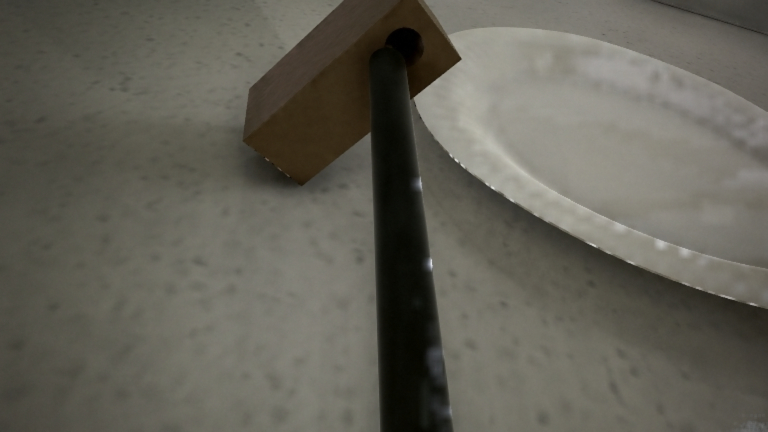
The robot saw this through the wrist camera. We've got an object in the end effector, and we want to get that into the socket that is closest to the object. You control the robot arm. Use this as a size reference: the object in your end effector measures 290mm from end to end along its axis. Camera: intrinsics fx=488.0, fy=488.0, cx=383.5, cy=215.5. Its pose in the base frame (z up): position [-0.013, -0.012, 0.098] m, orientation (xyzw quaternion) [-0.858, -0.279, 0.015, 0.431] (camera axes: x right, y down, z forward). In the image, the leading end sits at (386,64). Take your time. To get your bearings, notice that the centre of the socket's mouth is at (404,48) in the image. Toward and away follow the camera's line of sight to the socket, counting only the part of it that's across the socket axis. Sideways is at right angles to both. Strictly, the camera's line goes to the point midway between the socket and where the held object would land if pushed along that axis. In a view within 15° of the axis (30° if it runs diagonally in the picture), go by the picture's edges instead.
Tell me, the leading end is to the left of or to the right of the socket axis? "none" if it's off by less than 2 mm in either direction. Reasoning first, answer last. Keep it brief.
Leading end at (386,64), socket at (404,48)
Gap along the axis ≈ 2.9 mm
Pushed straight in, it lands at (385,59)
Its miss has a component of 21.7 px left
Scale that way ≈ 3.73 px/mm
Offset = 21.7 / 3.73 = 5.8 mm
Answer: Left
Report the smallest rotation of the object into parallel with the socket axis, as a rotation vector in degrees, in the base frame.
[-4, -4, 5]
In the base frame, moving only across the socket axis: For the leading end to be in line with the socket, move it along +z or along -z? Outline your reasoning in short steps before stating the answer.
Move right ≈ 5.8 mm, along [0.65, 0.52, 0.55]
Move to the far side ≈ -0.8 mm, along [0.43, 0.34, -0.83]
z: 5.8 × 0.55 + -0.8 × -0.83 = 3.9 mm
Answer: +z
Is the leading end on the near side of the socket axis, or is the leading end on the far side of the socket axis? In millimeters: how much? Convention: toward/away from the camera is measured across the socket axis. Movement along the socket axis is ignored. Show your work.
Leading end at (386,64), socket at (404,48)
Gap along the axis ≈ 2.9 mm
Pushed straight in, it lands at (385,59)
Its miss has a component of 2.9 px to the far side
Scale that way ≈ 3.49 px/mm
Offset = 2.9 / 3.49 = 0.8 mm
Answer: Far side, 0.8 mm
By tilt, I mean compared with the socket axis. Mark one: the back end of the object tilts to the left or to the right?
left
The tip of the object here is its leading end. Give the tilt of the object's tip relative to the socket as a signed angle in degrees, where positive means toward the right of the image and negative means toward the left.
+8°
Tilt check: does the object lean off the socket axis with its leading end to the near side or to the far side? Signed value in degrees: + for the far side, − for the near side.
-2
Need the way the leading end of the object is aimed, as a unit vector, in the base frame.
[-0.55, 0.83, 0.10]
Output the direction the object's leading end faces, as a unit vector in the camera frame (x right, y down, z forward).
[-0.03, -0.72, 0.69]
